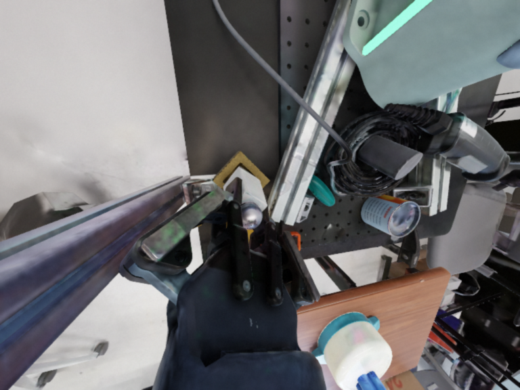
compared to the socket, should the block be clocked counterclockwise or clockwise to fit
clockwise
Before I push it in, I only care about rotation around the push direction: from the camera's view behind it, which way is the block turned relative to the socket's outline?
Counterclockwise
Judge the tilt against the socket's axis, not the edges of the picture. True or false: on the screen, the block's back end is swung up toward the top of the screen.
False
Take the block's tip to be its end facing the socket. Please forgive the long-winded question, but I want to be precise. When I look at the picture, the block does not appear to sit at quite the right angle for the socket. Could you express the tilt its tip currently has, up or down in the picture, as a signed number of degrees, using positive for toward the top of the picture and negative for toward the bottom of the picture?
+16°
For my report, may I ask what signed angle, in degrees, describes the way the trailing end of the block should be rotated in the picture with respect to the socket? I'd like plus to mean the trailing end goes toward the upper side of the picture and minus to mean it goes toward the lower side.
+16°
